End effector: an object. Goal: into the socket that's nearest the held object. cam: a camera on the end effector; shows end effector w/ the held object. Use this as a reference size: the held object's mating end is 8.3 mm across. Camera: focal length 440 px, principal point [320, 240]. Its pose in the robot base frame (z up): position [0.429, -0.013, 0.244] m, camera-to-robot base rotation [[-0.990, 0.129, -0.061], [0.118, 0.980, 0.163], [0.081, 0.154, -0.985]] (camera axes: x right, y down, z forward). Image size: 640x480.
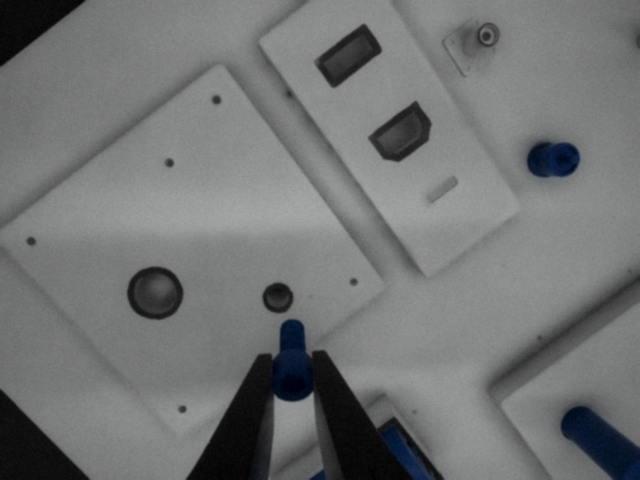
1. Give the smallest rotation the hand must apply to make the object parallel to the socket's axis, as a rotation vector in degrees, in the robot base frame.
[13, -2, 0]
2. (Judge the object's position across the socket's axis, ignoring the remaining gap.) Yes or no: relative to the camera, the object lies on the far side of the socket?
Yes
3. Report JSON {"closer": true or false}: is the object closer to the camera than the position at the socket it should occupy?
{"closer": false}
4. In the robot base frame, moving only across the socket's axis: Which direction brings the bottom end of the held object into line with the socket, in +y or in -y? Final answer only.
-y
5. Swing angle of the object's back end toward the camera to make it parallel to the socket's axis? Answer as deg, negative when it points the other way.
+13
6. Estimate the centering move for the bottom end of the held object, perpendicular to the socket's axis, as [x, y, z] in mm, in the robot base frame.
[5.0, -2.3, 0.0]
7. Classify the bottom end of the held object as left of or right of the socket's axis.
right
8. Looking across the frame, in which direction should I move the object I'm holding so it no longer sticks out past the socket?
To the left.
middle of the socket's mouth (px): [277, 298]
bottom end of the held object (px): [292, 328]
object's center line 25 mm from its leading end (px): [293, 375]
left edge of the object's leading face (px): [279, 328]
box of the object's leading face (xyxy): [280, 318, 304, 338]
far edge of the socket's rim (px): [278, 308]
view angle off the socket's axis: 16°
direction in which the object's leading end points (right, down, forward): [-0.08, -0.37, 0.93]
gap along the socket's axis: 31.4 mm
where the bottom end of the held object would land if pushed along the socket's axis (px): [290, 301]
